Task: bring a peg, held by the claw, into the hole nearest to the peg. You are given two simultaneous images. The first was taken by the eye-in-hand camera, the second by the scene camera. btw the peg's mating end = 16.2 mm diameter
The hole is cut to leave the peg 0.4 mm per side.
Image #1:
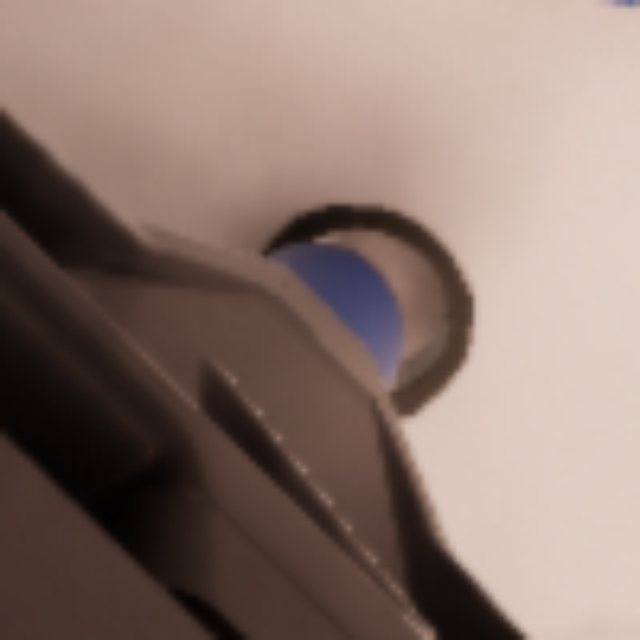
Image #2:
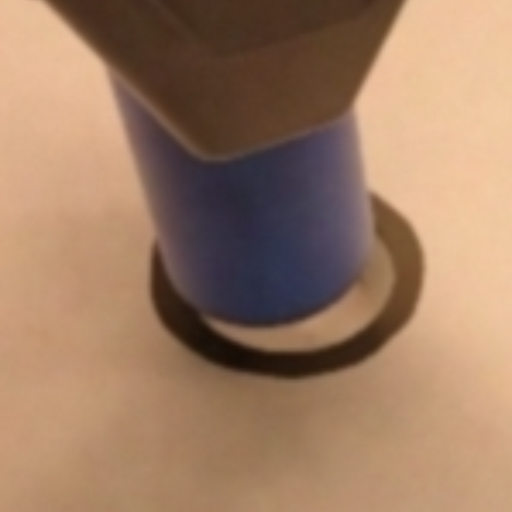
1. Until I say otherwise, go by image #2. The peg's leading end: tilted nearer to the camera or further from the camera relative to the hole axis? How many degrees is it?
Further, 6 degrees

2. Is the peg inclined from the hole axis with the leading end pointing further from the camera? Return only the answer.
Yes

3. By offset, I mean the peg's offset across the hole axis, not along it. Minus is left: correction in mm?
1 mm

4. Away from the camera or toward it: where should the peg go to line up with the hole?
Away from it

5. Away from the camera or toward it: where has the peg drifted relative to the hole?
Toward it

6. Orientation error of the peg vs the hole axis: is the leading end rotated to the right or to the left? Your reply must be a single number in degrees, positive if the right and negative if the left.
8

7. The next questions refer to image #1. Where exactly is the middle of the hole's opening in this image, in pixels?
(361, 314)

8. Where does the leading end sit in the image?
(319, 327)

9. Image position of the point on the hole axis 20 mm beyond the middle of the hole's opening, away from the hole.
(338, 409)

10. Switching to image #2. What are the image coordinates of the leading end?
(269, 242)

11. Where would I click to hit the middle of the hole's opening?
(287, 267)

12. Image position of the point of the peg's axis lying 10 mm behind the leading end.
(251, 165)

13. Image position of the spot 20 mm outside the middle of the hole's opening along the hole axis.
(292, 93)

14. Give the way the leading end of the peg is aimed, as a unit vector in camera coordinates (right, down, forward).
[0.08, 0.56, 0.83]

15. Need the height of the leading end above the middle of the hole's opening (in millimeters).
7 mm

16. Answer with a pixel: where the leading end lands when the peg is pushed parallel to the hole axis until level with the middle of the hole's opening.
(268, 297)

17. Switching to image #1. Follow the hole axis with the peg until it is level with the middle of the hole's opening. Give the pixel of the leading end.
(328, 297)

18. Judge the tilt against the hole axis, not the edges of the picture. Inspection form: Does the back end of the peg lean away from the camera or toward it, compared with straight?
The back end leans 6° toward the camera.

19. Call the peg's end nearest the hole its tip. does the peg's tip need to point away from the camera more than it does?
no

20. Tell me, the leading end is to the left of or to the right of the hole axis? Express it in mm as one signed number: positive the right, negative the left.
-3
